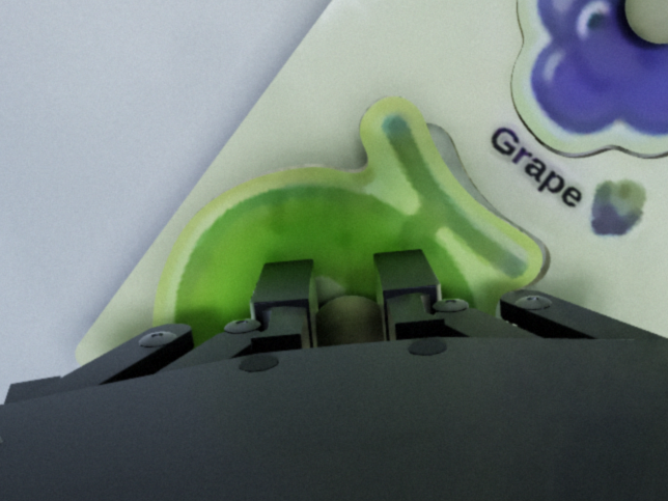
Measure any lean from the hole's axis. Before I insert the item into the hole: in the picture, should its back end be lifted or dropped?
Lifted

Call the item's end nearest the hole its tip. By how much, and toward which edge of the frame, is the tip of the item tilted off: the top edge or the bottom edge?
1.5° toward the top edge

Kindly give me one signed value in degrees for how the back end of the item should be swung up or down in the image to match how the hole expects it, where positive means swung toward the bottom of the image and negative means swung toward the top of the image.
-1.5°

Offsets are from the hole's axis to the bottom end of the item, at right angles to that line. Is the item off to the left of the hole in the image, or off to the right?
It's off to the left.

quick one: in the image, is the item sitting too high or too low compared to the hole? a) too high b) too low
a
